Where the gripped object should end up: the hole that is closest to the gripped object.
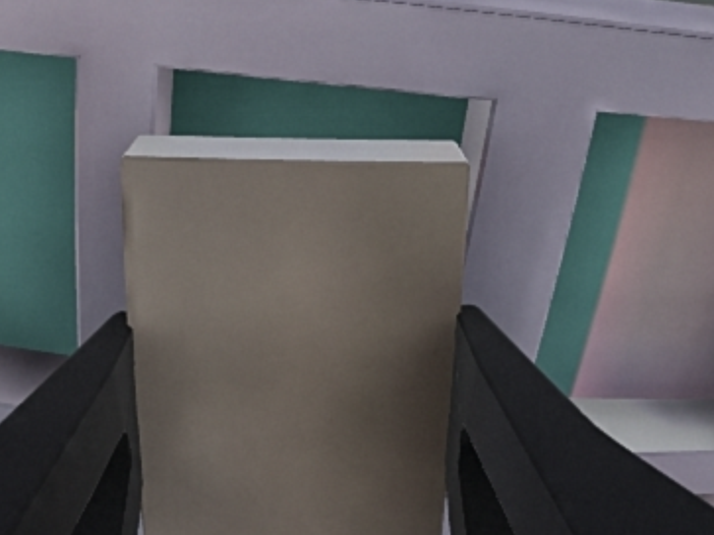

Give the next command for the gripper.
Tilt the gripped object's back end 10° to the far side, pivoting on its leading end. Twist it 5° clockwise, as seen from its back end. Move the gripped object 3 mm to the near side. Then push it straight in.

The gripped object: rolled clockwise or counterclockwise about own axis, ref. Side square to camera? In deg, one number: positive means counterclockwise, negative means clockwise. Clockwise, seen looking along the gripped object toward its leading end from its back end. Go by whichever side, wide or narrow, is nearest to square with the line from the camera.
+1

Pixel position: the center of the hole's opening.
(302, 283)

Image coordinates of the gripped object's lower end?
(294, 342)

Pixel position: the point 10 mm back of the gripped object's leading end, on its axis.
(292, 380)

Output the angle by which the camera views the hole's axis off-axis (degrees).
33

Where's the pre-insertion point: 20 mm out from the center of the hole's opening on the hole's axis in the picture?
(299, 377)

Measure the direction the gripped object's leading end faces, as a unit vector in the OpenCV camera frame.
[-0.03, -0.15, 0.99]

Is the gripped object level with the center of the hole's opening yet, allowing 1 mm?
no

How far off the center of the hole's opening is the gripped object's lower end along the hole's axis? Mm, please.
10 mm

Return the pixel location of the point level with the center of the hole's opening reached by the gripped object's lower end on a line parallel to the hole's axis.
(296, 299)

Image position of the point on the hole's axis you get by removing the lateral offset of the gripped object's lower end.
(301, 325)

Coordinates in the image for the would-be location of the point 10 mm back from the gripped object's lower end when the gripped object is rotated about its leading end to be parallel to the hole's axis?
(291, 392)
